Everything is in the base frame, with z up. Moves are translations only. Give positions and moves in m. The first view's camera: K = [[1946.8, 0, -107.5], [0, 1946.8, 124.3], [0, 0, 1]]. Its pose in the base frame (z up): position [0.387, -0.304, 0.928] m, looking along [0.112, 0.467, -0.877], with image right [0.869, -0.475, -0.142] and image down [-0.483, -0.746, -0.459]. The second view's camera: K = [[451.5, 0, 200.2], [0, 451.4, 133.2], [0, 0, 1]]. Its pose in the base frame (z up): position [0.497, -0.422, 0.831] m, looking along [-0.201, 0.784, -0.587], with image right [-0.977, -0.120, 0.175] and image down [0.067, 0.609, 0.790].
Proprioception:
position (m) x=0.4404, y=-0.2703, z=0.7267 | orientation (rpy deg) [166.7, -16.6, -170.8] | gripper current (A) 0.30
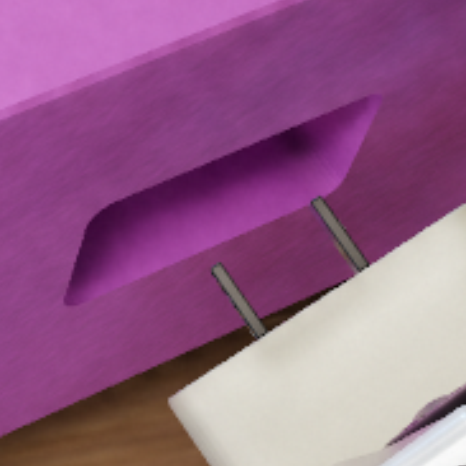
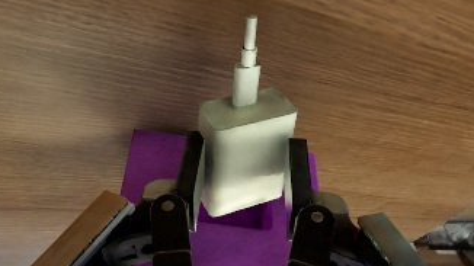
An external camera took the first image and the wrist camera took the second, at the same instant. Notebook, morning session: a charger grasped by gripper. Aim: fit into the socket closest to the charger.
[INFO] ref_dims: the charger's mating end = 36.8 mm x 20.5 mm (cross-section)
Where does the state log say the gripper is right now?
x=0.4404, y=-0.2703, z=0.7267
